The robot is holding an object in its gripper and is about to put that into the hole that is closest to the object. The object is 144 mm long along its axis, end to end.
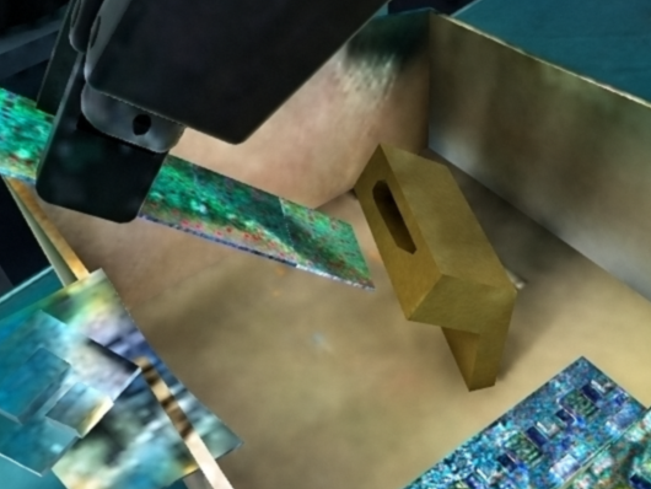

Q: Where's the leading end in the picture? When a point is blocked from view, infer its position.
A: x=358, y=256

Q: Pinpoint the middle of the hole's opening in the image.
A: x=392, y=218

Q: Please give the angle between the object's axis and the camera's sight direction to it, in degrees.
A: 57 degrees

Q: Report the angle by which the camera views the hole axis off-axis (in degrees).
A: 58 degrees

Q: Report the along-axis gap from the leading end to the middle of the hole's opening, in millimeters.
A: 3.1 mm

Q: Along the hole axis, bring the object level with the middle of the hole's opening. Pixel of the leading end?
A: x=366, y=258

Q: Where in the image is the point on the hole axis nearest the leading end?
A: x=384, y=216

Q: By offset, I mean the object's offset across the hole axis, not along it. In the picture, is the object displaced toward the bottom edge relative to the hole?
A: Yes

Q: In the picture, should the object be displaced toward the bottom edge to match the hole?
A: No

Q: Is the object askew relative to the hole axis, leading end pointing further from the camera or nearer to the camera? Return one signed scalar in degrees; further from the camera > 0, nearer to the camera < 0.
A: +4

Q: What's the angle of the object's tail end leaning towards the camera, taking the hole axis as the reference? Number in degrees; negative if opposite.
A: +4

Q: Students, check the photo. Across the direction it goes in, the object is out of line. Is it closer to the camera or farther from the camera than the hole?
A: Farther

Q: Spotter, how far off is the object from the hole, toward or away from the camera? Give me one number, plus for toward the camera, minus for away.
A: -9.5 mm

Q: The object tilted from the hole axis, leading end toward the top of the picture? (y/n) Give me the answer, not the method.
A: no

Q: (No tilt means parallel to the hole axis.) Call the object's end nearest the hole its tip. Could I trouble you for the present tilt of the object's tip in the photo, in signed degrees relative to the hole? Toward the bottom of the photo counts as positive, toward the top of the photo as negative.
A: +5°

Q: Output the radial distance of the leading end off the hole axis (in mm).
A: 17.3 mm
